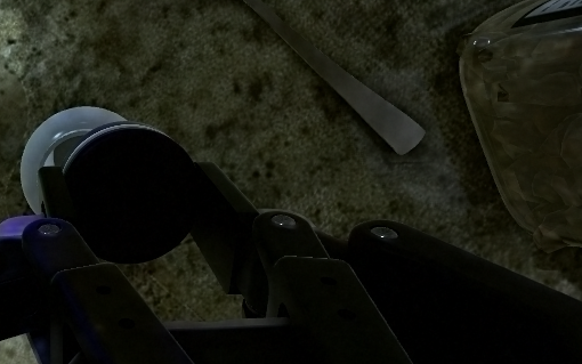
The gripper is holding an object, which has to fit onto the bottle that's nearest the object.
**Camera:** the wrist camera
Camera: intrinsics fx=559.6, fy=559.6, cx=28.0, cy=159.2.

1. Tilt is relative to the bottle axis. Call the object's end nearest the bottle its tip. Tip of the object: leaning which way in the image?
Left
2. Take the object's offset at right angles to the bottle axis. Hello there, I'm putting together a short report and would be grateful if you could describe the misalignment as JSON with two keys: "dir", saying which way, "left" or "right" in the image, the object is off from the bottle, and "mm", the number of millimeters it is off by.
{"dir": "right", "mm": 10.6}
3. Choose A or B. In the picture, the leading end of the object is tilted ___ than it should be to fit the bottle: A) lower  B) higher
B
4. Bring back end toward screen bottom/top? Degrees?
Toward screen top, 8.5°
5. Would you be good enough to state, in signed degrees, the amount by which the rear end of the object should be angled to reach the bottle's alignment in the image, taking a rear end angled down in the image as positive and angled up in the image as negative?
-8.5°
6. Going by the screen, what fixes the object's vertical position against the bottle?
Bring it lower
